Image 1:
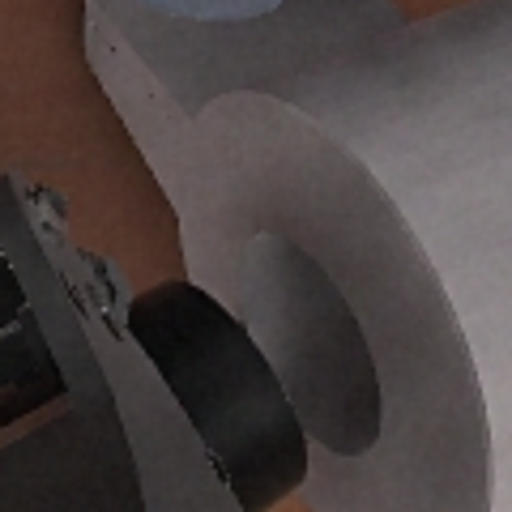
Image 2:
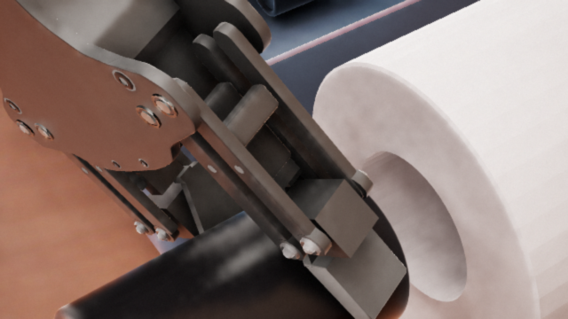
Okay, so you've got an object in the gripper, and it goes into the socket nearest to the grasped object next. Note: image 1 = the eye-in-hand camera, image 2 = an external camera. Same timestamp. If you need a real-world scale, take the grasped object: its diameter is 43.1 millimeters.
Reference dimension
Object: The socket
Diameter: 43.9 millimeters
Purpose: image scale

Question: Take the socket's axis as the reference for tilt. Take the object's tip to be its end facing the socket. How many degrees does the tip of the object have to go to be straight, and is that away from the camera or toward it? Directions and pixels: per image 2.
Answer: 7°, toward the camera
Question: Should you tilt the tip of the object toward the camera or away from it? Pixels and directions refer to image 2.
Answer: toward
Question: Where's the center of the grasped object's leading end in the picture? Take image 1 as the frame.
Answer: (227, 385)
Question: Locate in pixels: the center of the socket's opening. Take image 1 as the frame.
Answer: (304, 347)
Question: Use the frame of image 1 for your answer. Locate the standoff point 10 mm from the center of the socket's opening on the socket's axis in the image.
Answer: (257, 369)
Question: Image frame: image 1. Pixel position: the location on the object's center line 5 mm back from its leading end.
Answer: (204, 400)
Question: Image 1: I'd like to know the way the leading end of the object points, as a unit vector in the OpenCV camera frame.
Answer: [0.80, -0.52, 0.30]
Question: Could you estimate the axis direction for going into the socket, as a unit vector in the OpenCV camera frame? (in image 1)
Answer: [0.87, -0.41, 0.29]
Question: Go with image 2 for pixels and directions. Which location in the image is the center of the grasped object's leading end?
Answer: (352, 246)
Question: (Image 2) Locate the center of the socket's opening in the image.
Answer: (411, 227)
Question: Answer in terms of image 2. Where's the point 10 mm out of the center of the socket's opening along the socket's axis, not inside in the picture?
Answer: (380, 243)
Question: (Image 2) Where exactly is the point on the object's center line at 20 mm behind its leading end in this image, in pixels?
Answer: (291, 281)
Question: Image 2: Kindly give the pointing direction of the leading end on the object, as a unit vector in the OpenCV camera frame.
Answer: [0.79, -0.38, 0.49]
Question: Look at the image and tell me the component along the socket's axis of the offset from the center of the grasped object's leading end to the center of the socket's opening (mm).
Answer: 17.5
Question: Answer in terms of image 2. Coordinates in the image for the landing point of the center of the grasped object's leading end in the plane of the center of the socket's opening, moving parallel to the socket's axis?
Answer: (406, 217)
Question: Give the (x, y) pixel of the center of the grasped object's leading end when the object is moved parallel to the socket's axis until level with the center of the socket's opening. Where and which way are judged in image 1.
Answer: (310, 344)
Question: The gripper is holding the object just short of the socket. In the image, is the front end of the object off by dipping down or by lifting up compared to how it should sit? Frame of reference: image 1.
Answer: up
